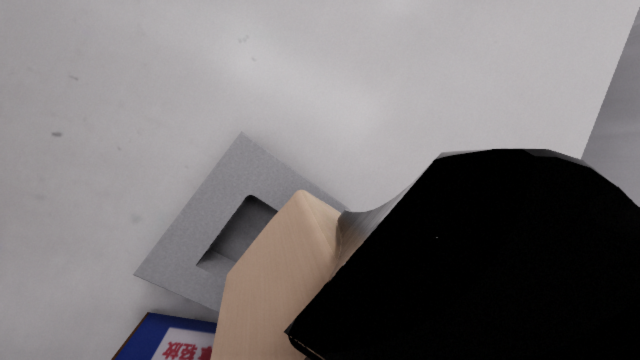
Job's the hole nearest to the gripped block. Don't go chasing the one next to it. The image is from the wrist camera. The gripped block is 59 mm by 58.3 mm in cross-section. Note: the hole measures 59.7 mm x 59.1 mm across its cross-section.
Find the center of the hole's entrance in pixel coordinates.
(260, 249)
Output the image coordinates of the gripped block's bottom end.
(306, 252)
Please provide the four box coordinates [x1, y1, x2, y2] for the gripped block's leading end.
[226, 183, 371, 302]
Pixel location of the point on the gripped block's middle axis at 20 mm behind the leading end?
(316, 282)
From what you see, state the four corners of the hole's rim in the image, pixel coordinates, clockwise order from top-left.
(249, 192), (316, 235), (270, 302), (195, 265)
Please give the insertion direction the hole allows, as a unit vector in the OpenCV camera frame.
[-0.23, -0.09, 0.97]
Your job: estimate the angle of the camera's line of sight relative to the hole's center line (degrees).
26°
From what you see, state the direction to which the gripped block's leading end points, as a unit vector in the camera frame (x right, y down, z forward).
[-0.30, -0.34, 0.89]
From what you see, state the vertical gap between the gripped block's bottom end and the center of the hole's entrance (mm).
35.2 mm
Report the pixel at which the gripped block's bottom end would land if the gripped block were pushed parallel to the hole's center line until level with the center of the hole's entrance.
(298, 229)
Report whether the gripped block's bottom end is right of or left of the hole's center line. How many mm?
right, 28.0 mm
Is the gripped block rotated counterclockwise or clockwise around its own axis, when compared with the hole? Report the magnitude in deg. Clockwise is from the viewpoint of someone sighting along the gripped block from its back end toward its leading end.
clockwise, 1°
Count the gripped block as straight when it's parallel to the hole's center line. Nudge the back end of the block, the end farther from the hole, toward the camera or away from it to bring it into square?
Toward the camera
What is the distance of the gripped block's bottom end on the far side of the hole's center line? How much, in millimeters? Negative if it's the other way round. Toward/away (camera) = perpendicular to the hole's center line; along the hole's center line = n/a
-11.7
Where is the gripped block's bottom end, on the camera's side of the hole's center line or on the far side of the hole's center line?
camera's side
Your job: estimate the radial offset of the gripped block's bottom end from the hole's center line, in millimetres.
30.4 mm
